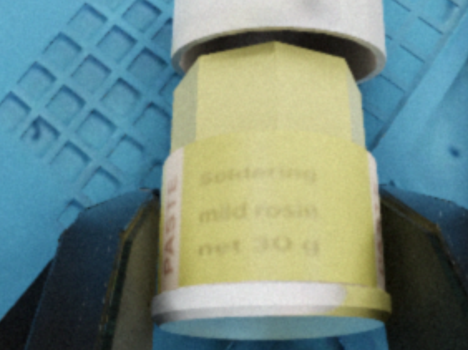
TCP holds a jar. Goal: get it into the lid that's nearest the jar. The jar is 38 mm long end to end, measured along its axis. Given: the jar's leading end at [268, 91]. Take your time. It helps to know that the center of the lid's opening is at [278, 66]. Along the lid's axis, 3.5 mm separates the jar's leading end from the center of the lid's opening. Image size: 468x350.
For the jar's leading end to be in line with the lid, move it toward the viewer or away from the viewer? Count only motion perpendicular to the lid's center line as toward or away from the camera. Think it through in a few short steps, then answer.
Leading end at [268, 91], lid at [278, 66]
Gap along the axis ≈ 3.5 mm
Pushed straight in, it lands at [268, 71]
Its miss has a component of 4.8 px away from the viewer
Scale that way ≈ 1.91 px/mm
Offset = 4.8 / 1.91 = 2.5 mm
So: Toward
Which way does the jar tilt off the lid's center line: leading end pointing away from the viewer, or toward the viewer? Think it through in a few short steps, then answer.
If it were straight, the jar would be seen about 74° from end-on
It's seen about 62° from end-on
Its tail end leans 74 - 62 = 12° toward the viewer, so its leading end points away from the viewer
So: Away
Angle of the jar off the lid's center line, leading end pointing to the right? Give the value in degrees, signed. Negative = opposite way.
-1
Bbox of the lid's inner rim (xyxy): [180, 29, 377, 93]
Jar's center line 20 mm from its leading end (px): [270, 209]
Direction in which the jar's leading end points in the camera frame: [0.00, -0.88, 0.47]
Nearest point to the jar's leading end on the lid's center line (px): [278, 87]
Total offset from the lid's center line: 3.0 mm
